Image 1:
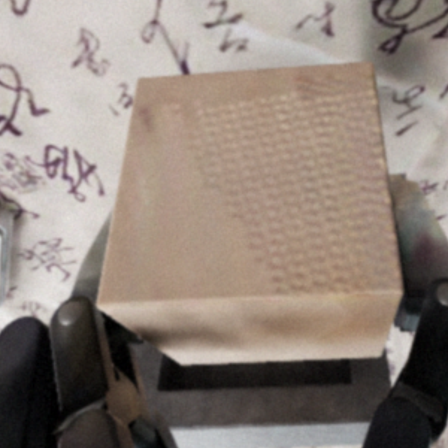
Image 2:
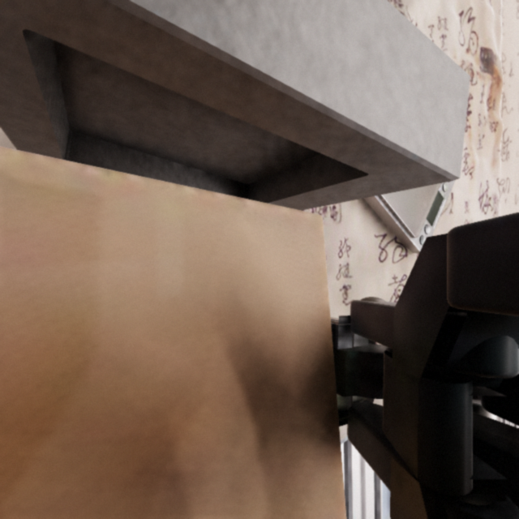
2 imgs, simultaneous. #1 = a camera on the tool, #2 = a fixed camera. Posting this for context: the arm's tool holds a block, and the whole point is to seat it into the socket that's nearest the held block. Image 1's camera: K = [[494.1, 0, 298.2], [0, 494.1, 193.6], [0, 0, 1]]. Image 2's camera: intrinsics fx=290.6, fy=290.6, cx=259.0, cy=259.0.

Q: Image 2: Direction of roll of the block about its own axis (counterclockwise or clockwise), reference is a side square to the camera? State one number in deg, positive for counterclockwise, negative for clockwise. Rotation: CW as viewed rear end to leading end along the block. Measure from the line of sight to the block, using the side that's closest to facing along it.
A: -11
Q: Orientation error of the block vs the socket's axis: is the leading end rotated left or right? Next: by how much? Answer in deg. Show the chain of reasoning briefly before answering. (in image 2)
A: Leading end at (149, 232)
50 mm back along its center line: (139, 459)
If it were straight, that would be at (118, 439)
The difference has a component of 25.5 px right
At about 4.81 px/mm, that's 25.5 / 4.81 = 5.3 mm
Its rear end leans asin(5.3 / 50) = 6° that way, so its leading end points left
Final answer: left, 6 degrees
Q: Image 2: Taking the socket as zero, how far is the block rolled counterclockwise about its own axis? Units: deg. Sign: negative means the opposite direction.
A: -1
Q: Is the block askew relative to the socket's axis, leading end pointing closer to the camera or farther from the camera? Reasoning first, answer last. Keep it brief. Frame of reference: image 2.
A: Leading end at (149, 232)
50 mm back along its center line: (139, 459)
If it were straight, that would be at (118, 439)
The difference has a component of 26.9 px closer to the camera
At about 2.78 px/mm, that's 26.9 / 2.78 = 9.7 mm
Its rear end leans asin(9.7 / 50) = 11° that way, so its leading end points farther from the camera
Final answer: farther
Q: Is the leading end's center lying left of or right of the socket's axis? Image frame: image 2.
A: left
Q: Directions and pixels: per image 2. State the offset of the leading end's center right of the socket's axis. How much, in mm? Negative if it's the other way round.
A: -8.4
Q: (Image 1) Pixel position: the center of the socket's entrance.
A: (258, 299)
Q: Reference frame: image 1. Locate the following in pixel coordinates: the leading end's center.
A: (279, 266)
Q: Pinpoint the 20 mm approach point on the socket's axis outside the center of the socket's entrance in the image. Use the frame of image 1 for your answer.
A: (253, 268)
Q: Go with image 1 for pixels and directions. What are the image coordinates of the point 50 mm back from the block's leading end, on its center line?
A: (256, 189)
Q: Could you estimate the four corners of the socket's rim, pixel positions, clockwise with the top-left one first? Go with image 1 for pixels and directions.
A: (181, 233), (338, 227), (355, 383), (156, 391)
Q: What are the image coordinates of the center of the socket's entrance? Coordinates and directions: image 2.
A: (194, 168)
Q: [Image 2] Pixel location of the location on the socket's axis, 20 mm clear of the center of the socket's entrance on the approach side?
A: (183, 244)
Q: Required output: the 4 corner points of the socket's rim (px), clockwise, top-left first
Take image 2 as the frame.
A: (20, 26), (370, 174), (245, 209), (64, 163)
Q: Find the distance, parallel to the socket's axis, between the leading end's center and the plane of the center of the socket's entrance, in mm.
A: 18.4 mm
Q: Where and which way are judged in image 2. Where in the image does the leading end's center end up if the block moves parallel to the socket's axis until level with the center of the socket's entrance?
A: (160, 159)
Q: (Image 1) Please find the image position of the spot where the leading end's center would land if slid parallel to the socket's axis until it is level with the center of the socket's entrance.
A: (282, 295)
